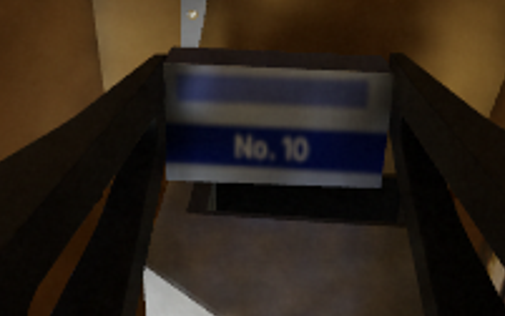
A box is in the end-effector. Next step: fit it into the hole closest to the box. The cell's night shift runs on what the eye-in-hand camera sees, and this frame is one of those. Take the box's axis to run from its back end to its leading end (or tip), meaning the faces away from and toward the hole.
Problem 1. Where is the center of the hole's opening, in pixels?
(309, 194)
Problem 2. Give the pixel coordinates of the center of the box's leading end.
(273, 170)
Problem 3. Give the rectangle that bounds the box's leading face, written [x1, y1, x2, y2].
[165, 152, 381, 189]
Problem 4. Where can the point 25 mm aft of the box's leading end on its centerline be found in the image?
(278, 68)
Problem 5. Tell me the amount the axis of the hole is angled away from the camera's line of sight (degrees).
45 degrees
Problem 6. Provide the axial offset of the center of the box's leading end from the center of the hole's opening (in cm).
1.31 cm
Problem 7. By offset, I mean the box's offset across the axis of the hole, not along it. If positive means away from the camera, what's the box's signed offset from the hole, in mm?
-6.6 mm
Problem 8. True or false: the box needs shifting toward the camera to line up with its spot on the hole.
False
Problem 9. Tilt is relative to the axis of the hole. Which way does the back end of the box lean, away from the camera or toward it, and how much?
Away from the camera, 14 degrees.
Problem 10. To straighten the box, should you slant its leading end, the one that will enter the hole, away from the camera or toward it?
away
